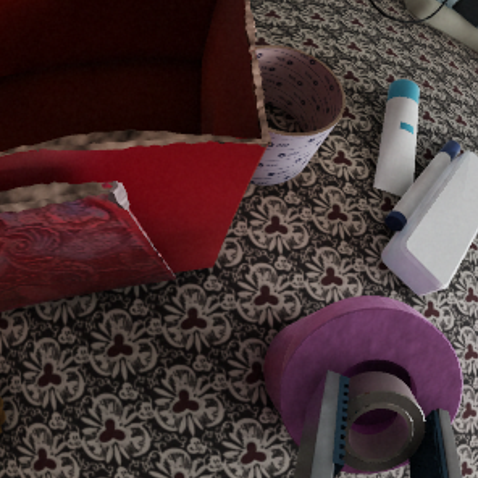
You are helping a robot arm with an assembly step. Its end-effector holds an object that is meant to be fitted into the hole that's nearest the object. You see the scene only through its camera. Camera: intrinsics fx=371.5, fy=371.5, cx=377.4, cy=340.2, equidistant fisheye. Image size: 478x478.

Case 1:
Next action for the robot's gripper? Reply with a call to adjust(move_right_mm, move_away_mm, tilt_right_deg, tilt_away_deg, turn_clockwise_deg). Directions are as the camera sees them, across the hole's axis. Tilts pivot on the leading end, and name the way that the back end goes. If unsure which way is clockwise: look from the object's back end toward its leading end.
adjust(3.0, -2.3, 0, 0, 0)

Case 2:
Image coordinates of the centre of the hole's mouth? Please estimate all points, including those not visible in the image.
(374, 400)

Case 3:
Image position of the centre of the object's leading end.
(371, 411)

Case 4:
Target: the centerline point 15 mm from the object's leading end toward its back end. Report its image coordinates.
(377, 429)

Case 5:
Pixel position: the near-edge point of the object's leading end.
(358, 373)

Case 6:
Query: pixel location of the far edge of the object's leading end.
(383, 445)

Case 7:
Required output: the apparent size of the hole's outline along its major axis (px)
88 px

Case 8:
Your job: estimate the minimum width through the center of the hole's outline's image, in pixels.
76 px

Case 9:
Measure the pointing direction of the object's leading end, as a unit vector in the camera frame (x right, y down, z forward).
[-0.18, -0.32, 0.93]

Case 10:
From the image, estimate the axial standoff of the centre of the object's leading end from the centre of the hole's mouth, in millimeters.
5 mm

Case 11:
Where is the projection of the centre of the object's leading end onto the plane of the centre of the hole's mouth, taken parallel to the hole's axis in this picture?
(369, 406)

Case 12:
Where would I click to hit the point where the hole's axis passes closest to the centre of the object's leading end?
(376, 405)
